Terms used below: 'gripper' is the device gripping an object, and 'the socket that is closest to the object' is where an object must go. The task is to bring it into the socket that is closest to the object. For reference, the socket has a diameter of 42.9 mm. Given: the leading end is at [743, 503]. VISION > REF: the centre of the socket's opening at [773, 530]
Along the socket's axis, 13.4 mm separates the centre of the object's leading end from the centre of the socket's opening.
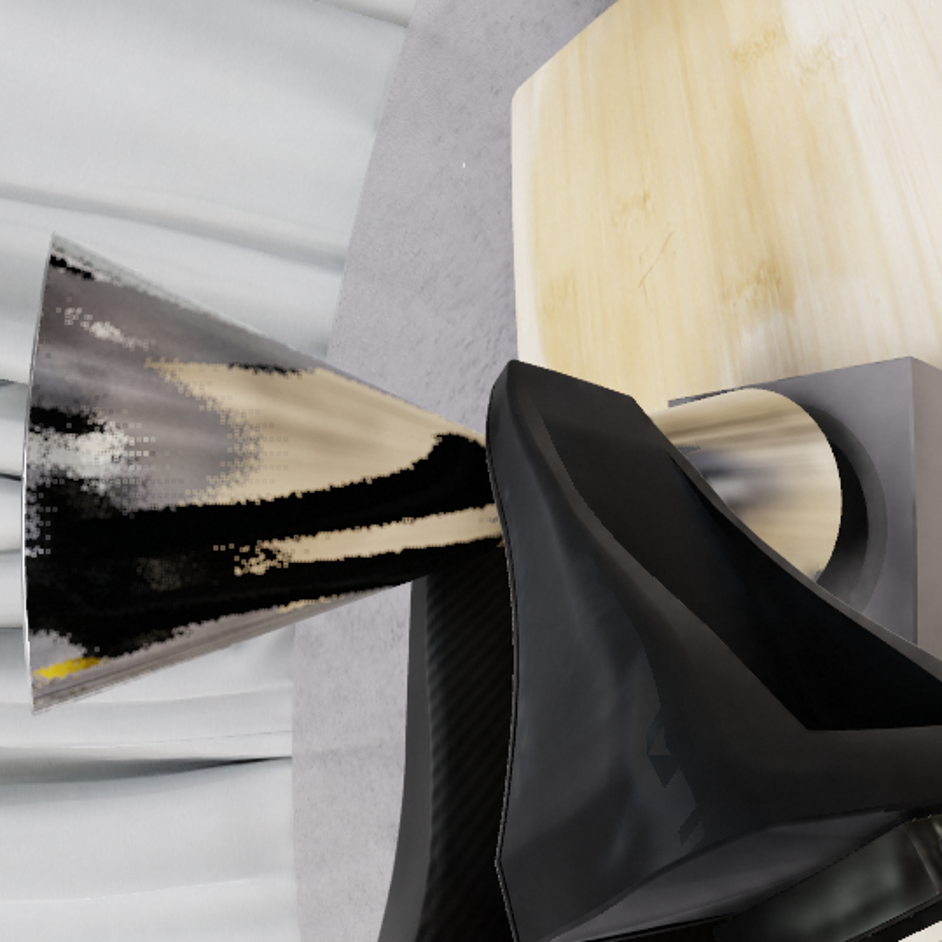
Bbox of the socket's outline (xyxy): [693, 423, 868, 639]
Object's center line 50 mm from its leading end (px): [516, 496]
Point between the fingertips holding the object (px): [512, 453]
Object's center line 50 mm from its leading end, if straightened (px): [511, 479]
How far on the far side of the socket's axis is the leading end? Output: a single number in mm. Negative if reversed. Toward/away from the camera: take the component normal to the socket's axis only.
-3
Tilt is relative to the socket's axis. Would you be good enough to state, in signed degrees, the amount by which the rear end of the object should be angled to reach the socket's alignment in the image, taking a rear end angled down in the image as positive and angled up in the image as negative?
-3°
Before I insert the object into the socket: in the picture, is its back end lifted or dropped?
Dropped
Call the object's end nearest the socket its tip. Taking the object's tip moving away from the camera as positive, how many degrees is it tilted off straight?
2°
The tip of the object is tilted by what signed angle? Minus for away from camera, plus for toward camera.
-2°
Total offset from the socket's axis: 5 mm
